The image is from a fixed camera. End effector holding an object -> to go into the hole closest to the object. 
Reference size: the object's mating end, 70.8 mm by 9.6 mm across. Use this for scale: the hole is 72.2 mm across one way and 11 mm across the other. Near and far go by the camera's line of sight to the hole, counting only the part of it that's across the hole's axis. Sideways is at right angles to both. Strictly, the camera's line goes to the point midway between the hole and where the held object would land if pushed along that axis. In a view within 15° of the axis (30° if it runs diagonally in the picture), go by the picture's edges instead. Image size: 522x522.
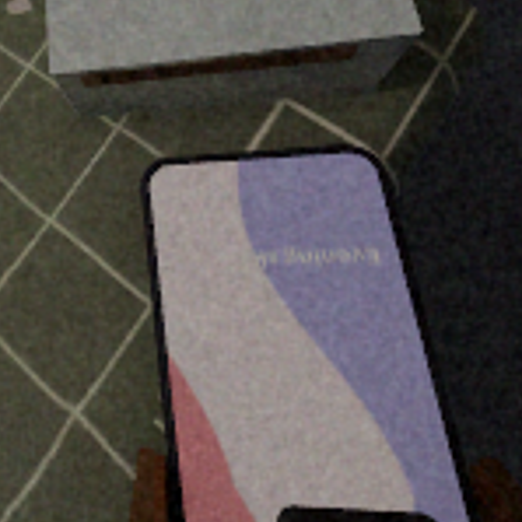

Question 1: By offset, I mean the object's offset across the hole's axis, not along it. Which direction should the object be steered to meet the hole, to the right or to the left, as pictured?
It should be steered to the left.
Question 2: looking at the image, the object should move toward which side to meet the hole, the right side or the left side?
the left side
